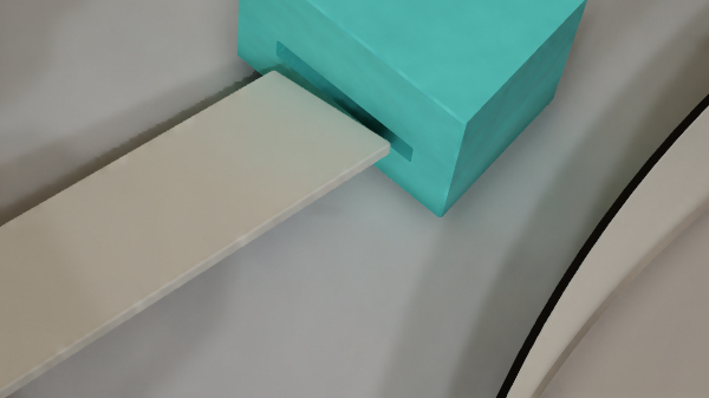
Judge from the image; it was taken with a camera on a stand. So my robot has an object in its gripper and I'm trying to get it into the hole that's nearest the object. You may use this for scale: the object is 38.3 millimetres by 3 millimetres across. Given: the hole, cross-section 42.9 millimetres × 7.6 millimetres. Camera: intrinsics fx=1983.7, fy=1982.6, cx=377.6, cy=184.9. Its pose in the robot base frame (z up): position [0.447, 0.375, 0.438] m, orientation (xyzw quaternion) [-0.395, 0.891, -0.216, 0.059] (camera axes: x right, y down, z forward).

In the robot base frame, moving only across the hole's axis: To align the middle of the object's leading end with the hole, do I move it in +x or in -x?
+x
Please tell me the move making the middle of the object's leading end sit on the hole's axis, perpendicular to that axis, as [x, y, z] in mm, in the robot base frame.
[1.4, 0.2, -5.6]
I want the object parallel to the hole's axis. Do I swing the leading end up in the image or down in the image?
Up
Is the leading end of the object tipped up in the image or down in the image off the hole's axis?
Down
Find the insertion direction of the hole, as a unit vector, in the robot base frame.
[0.11, -0.99, 0.00]
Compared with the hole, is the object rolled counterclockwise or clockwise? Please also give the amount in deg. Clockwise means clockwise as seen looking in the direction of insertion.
17° counterclockwise
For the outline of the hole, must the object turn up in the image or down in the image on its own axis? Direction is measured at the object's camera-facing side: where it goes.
Down
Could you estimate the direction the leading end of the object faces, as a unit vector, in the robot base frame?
[-0.01, -0.96, -0.28]
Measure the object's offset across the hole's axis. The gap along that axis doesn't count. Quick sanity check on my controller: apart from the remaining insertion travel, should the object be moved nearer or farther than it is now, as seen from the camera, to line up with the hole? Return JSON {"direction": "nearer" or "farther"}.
{"direction": "farther"}
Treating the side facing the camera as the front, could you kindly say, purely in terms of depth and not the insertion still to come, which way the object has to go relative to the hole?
Toward the back
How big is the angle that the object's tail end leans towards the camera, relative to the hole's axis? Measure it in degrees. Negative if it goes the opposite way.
14
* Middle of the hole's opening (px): (343, 100)
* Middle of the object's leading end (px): (332, 109)
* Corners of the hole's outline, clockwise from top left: (276, 39), (413, 148), (410, 162), (275, 54)
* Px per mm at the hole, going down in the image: 4.2
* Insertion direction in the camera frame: [0.65, -0.67, 0.37]
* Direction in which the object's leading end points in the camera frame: [0.69, -0.44, 0.58]
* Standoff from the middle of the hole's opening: 5.8 mm
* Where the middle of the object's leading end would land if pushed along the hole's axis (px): (349, 93)
